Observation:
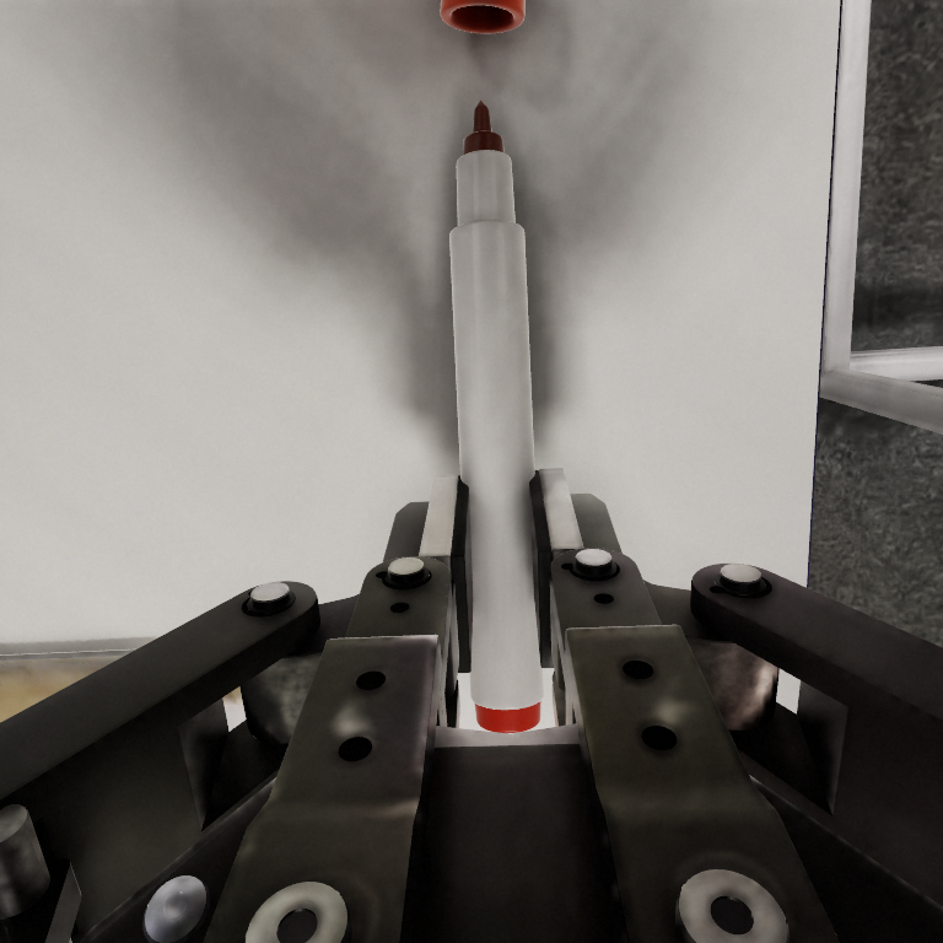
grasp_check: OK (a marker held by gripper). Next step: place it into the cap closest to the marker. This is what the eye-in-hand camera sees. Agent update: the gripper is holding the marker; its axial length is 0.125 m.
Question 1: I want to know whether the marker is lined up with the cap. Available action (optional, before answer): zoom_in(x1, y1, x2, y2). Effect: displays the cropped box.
zoom_in(340, 0, 680, 340)
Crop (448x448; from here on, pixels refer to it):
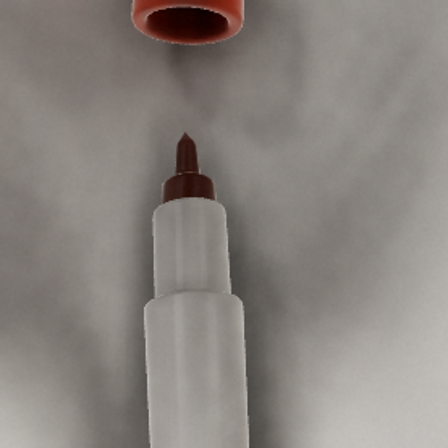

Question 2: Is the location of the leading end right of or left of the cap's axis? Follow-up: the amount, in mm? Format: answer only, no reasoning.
right, 0.3 mm

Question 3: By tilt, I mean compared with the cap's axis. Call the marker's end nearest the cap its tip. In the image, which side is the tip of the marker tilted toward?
Left

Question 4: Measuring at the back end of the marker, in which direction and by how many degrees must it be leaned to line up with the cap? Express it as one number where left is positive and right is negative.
+4.8°

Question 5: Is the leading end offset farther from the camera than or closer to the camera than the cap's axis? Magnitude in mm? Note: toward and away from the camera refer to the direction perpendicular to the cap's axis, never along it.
closer, 0.5 mm

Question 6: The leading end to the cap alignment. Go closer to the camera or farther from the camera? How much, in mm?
farther, 0.5 mm

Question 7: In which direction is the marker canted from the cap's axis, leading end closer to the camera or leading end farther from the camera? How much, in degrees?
farther, 12.8°

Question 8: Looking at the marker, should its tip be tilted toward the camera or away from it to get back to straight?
toward

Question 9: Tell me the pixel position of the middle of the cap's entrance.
(187, 25)

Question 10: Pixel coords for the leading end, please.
(185, 131)

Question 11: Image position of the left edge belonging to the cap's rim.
(146, 23)

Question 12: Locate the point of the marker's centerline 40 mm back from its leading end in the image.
(197, 397)

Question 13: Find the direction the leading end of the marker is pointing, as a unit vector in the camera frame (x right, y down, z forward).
[-0.05, -1.00, -0.03]

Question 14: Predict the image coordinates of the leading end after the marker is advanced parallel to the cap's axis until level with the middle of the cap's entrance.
(189, 23)
